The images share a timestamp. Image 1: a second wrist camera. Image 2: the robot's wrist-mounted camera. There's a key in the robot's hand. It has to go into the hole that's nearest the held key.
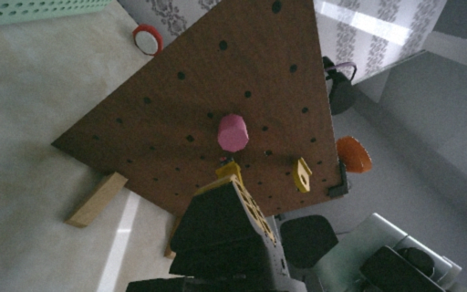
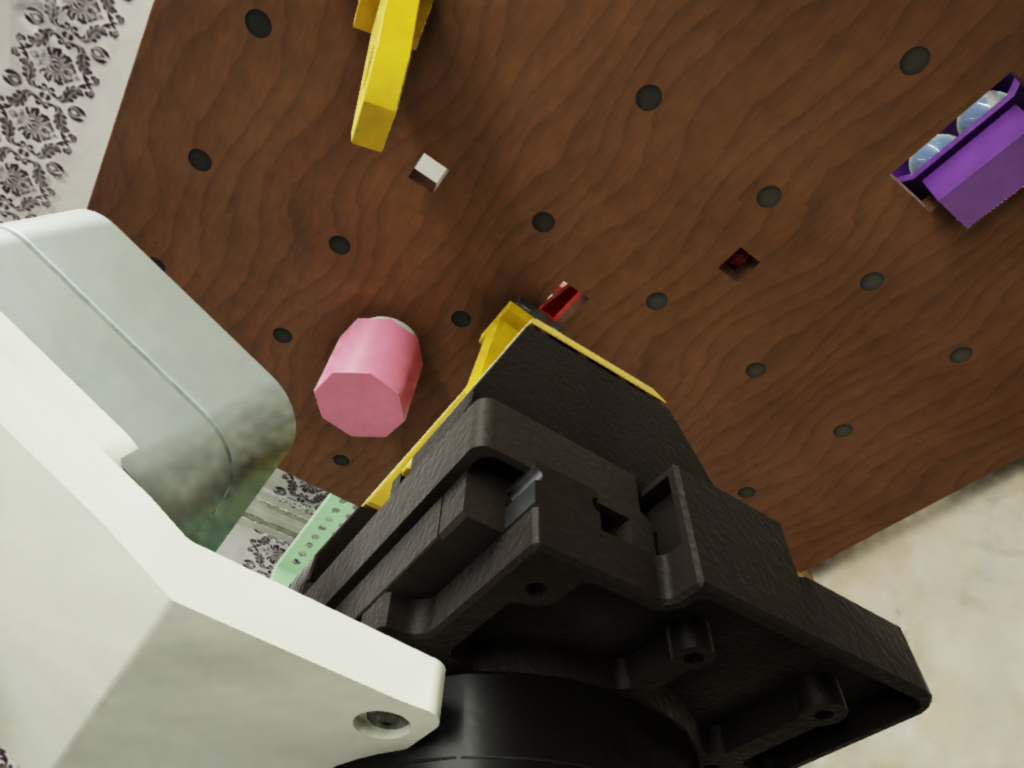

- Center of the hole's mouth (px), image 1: [225, 162]
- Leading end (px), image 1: [226, 160]
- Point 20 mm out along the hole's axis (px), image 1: [225, 174]
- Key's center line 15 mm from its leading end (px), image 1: [227, 169]
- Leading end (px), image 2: [538, 316]
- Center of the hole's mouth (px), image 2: [556, 310]
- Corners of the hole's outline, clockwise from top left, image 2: [564, 281], [588, 297], [549, 337], [525, 322]
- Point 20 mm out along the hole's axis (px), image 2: [554, 353]
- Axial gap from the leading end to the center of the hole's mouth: 2.2 mm
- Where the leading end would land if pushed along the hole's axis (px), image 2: [539, 311]
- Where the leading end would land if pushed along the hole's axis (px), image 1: [226, 159]
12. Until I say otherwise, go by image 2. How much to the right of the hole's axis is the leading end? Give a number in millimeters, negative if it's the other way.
-5.1
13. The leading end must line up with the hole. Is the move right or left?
Right
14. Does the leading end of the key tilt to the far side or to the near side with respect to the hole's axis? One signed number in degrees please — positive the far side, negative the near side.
+5.9
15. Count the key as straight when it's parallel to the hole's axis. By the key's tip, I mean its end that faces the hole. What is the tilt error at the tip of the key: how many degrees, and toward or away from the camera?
5.9° away from the camera
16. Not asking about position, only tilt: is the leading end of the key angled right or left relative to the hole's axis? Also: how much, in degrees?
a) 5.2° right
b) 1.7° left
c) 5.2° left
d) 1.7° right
a
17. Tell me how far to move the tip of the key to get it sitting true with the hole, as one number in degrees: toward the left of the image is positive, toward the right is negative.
5.2°
